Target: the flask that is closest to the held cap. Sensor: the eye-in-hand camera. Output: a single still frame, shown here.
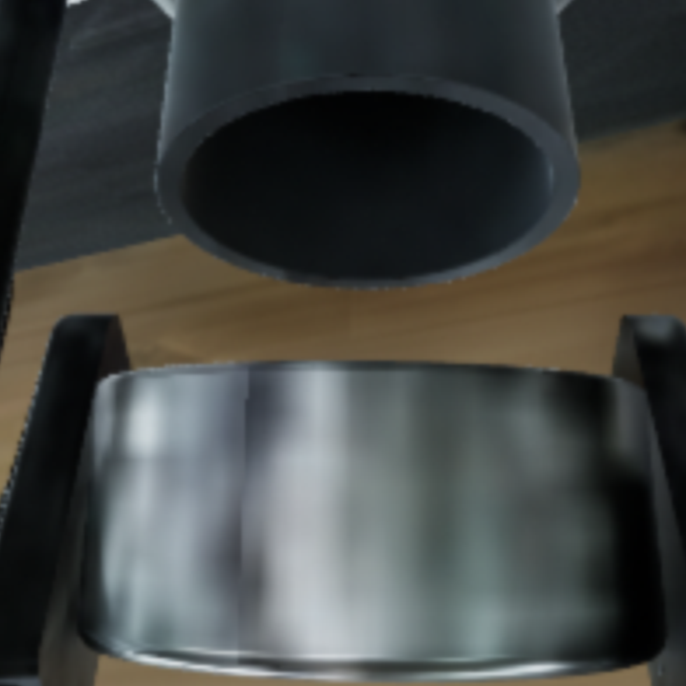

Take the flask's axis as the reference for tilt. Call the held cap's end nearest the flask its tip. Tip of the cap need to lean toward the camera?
No
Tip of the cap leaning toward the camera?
Yes
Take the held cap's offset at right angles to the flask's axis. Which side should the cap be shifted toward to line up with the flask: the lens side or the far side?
the lens side
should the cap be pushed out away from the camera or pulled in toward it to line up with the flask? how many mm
pulled in toward the camera, 3.5 mm
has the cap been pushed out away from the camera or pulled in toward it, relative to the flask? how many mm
pushed out away from the camera, 3.5 mm
